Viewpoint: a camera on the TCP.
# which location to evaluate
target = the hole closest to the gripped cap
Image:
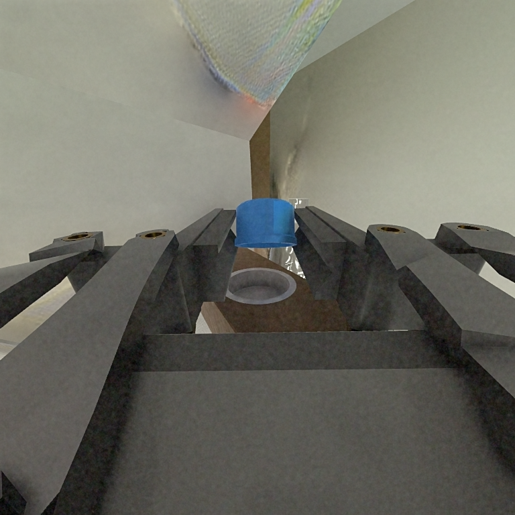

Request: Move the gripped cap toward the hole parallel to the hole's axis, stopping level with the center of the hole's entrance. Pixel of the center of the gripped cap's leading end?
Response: (265, 285)

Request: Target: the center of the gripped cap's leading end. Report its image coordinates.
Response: (265, 245)

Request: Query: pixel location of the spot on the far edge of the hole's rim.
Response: (258, 269)

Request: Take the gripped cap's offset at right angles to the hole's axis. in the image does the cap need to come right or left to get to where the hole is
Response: left

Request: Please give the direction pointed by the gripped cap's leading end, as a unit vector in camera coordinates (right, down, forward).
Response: [0.01, 1.00, -0.03]

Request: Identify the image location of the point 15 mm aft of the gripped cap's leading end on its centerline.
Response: (265, 217)

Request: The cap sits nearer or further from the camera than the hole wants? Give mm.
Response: Nearer, 4 mm.

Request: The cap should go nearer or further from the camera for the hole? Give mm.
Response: Further, 4 mm.

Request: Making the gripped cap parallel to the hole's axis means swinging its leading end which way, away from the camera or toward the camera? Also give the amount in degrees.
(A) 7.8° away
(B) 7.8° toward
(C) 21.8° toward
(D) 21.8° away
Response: D

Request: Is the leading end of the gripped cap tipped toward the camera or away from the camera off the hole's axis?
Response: toward

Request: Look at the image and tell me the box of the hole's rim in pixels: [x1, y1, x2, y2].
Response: [226, 270, 289, 299]

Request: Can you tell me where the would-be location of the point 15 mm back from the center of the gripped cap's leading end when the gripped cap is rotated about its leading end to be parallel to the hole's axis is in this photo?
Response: (265, 217)

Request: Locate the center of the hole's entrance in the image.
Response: (258, 282)

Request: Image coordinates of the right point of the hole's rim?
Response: (289, 282)

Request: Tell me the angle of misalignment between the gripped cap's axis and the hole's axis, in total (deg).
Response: 21.8°
